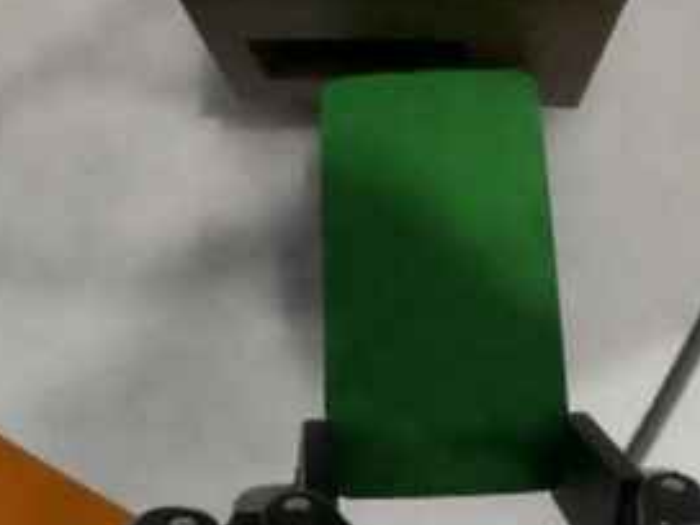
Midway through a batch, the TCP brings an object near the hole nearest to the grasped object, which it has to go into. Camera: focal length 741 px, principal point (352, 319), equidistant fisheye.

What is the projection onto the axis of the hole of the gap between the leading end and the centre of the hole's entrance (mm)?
4.9
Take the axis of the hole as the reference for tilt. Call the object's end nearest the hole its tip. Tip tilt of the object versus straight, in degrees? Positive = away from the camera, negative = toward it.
+2°
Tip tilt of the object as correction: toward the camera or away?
As correction, the tip should be tilted 2° toward the camera.
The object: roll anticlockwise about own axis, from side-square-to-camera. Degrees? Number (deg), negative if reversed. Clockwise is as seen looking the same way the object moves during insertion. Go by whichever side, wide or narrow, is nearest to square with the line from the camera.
-2
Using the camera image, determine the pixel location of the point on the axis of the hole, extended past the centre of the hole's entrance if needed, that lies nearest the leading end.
(358, 76)
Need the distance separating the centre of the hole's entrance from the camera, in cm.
19.5 cm
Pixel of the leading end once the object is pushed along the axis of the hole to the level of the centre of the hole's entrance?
(428, 73)
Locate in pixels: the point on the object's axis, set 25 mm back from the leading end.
(434, 177)
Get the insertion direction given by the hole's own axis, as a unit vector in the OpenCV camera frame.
[0.06, -0.99, 0.14]
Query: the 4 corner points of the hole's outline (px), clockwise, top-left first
(244, 39), (469, 41), (465, 81), (262, 79)
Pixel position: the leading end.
(428, 89)
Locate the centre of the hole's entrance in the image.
(359, 59)
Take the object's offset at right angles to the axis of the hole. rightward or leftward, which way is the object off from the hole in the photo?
rightward
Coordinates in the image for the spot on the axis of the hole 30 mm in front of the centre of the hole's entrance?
(352, 167)
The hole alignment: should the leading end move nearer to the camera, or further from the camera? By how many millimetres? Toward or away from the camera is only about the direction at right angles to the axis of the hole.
5.8 mm nearer
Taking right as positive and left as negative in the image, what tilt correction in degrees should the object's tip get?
5°
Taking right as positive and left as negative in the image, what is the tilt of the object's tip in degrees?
-5°
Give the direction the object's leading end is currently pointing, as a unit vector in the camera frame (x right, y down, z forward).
[-0.03, -0.98, 0.18]
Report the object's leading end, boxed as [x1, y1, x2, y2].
[330, 67, 526, 112]
